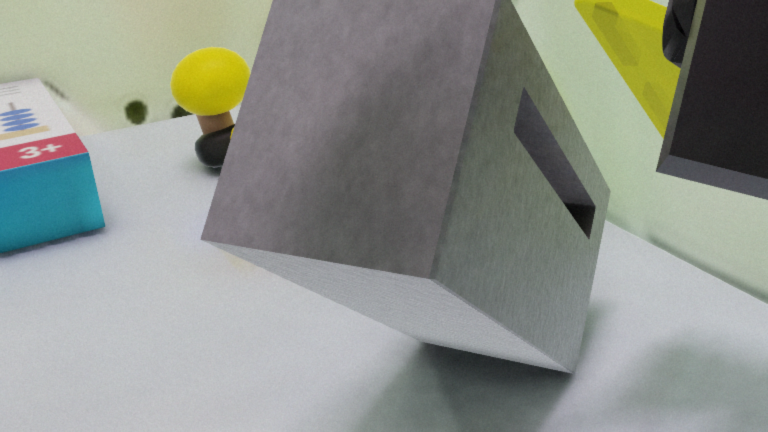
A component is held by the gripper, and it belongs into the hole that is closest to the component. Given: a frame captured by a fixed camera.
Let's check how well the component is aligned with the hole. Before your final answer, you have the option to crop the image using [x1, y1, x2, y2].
[378, 0, 768, 390]
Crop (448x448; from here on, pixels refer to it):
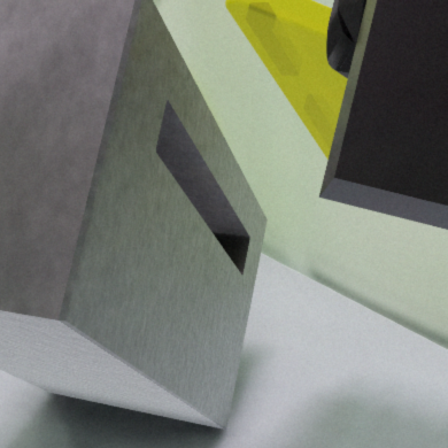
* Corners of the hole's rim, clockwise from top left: (167, 98), (250, 237), (242, 275), (155, 151)
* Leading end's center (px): (290, 88)

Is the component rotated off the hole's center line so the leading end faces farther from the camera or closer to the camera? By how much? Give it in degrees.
Farther, 9°

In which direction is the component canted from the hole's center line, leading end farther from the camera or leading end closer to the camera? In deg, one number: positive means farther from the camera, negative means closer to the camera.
9

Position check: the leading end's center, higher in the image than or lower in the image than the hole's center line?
Higher

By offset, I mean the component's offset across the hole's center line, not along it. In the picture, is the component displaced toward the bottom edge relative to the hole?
No
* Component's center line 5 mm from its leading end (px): (316, 88)

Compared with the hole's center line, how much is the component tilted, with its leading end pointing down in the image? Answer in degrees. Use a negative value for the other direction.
1
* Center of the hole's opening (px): (211, 201)
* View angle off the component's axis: 69°
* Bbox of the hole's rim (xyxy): [155, 98, 250, 275]
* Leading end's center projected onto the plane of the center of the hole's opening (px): (223, 85)
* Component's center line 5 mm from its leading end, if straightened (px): (317, 89)
